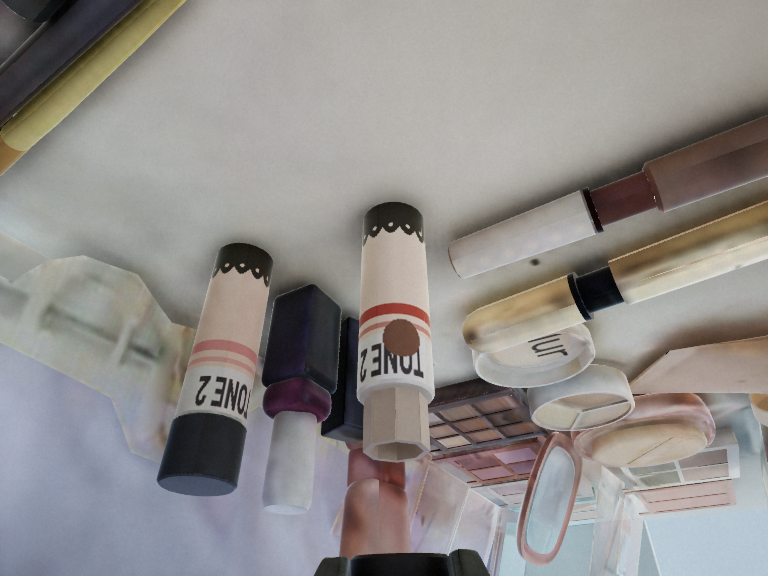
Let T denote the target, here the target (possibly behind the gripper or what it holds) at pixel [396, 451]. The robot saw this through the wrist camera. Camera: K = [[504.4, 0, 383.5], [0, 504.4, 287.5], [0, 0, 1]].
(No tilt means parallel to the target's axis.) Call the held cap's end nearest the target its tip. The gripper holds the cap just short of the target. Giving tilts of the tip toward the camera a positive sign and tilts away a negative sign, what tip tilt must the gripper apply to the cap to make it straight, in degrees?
-6.1°

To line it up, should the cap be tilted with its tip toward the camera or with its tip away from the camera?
Tilt it 6.1° with its tip away from the camera.

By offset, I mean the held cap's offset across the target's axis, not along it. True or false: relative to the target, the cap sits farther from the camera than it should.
False
